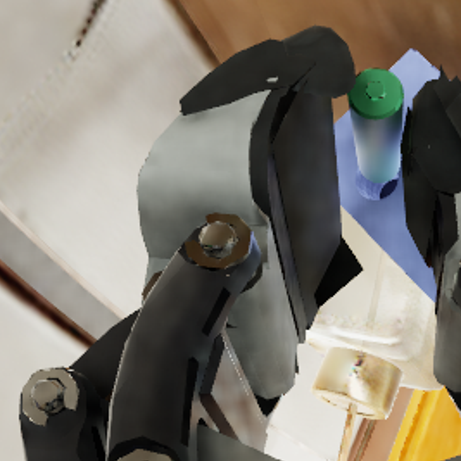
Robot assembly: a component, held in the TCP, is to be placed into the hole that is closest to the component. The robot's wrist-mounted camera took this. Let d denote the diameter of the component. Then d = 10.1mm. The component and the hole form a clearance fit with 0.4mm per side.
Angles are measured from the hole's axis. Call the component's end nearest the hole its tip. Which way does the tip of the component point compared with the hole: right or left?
Left
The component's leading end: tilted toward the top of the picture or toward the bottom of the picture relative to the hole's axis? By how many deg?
Down, 4°
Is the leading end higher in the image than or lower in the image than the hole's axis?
Higher
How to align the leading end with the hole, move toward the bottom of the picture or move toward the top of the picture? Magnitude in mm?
Down, 3 mm
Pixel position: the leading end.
(379, 163)
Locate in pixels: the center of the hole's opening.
(376, 178)
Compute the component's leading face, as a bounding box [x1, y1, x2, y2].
[358, 143, 400, 183]
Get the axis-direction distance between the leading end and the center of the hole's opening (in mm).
3 mm
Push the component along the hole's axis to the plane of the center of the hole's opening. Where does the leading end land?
(382, 166)
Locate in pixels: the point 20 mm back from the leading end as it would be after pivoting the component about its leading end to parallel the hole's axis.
(358, 142)
